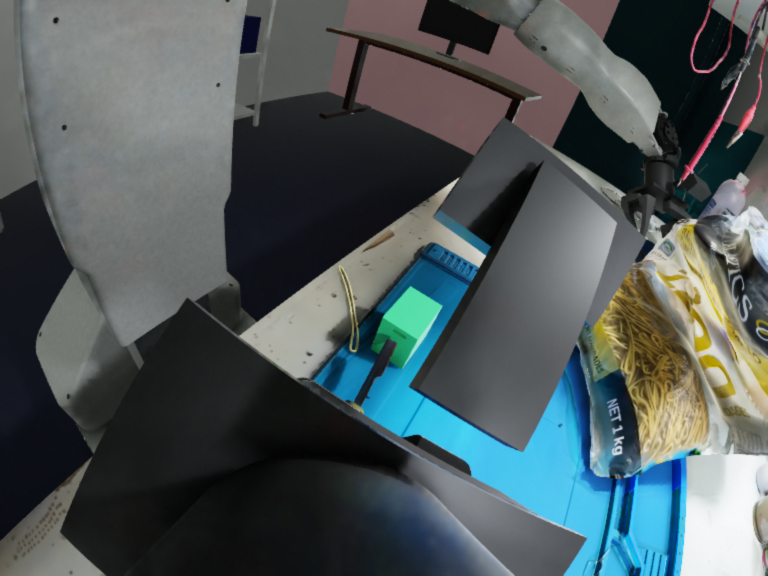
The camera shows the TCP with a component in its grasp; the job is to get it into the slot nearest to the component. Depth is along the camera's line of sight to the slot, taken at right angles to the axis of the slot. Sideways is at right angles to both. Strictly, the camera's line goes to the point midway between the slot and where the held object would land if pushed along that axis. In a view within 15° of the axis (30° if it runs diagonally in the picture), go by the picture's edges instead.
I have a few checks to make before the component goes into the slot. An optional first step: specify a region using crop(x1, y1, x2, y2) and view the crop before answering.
crop(350, 300, 450, 400)
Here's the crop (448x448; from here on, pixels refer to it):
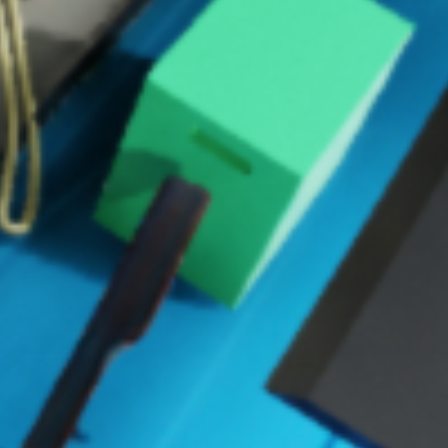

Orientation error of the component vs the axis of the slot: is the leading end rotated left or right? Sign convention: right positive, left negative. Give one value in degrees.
-8

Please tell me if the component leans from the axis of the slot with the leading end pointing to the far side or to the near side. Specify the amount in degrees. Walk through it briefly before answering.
If it were straight, the component would be seen about 51° from end-on
It's seen about 57° from end-on
Its rear end leans 57 - 51 = 6° to the far side, so its leading end points to the near side
So: near side, 6°

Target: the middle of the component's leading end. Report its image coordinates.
[192, 182]

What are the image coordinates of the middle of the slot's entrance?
[220, 150]

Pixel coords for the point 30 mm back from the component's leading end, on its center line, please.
[81, 373]

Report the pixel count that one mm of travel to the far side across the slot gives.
5.1

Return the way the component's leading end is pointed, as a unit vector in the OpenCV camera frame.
[0.43, -0.64, 0.63]

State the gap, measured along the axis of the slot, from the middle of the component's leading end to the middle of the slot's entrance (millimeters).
7.0 mm

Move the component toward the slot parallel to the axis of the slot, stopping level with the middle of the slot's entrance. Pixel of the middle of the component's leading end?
[220, 148]
